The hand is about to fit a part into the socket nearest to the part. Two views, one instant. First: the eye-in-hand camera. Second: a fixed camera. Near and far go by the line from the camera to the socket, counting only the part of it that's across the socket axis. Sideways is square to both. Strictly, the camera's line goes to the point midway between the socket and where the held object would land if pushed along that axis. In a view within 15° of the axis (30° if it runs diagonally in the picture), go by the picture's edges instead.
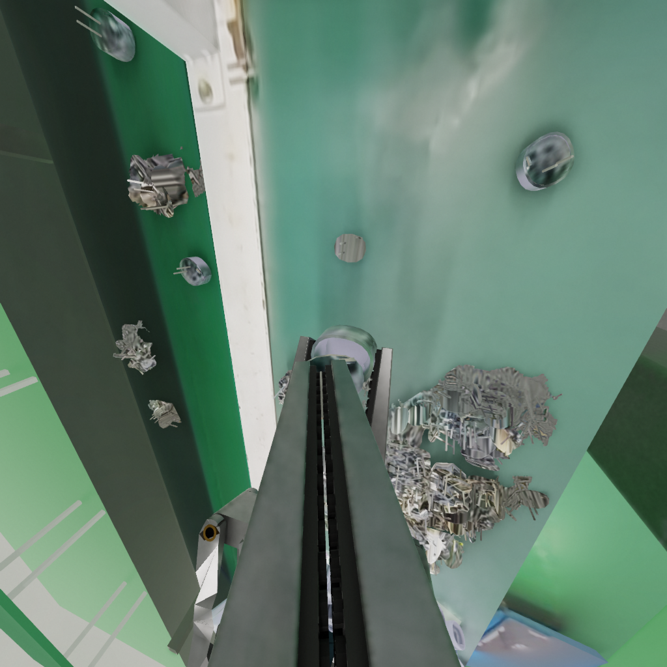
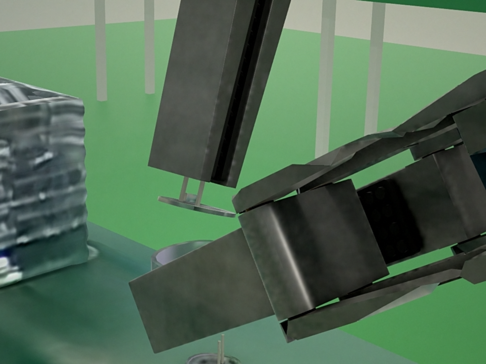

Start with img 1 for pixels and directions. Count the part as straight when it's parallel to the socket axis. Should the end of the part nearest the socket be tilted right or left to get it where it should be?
right
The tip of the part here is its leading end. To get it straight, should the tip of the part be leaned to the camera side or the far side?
Lean it 10.3° to the camera side.
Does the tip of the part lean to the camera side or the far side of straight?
It leans to the far side, by 10.3°.
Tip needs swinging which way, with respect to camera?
Toward the camera.
